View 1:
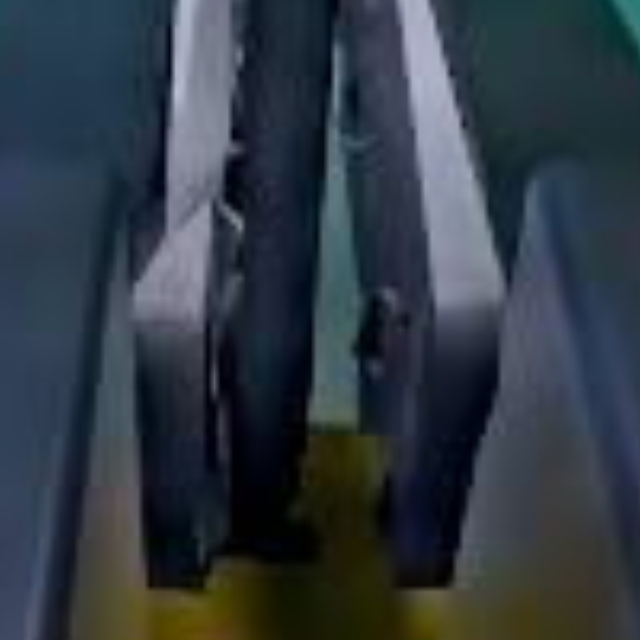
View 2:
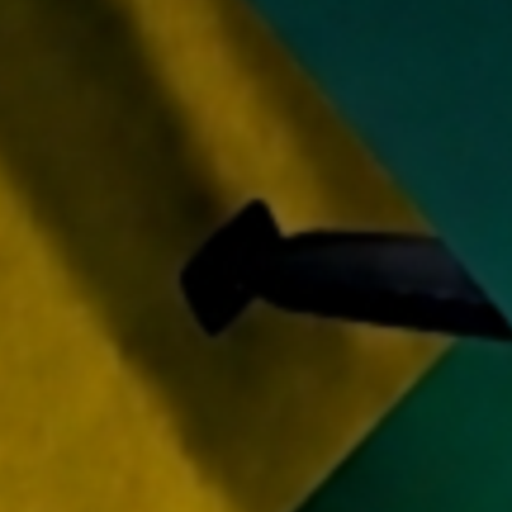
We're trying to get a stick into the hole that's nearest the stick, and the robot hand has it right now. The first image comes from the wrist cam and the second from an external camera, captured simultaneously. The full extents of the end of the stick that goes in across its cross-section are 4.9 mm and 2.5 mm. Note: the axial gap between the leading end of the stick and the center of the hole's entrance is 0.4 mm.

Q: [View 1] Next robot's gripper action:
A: Swing the stick's rear end 5° right, pivoting on its leading end. Then slide it straight in.
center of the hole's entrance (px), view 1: (260, 538)
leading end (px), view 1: (261, 534)
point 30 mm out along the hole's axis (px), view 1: (329, 94)
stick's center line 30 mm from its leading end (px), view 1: (281, 79)
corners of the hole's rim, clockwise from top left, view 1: (206, 511), (315, 520), (317, 564), (203, 555)
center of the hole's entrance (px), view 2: (235, 266)
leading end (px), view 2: (239, 264)
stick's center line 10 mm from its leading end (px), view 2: (398, 283)
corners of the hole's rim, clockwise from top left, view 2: (174, 274), (260, 190), (294, 258), (210, 343)
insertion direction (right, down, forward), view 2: [-0.64, -0.06, 0.76]
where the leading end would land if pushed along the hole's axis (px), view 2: (234, 264)
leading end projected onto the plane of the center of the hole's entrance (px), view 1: (260, 539)
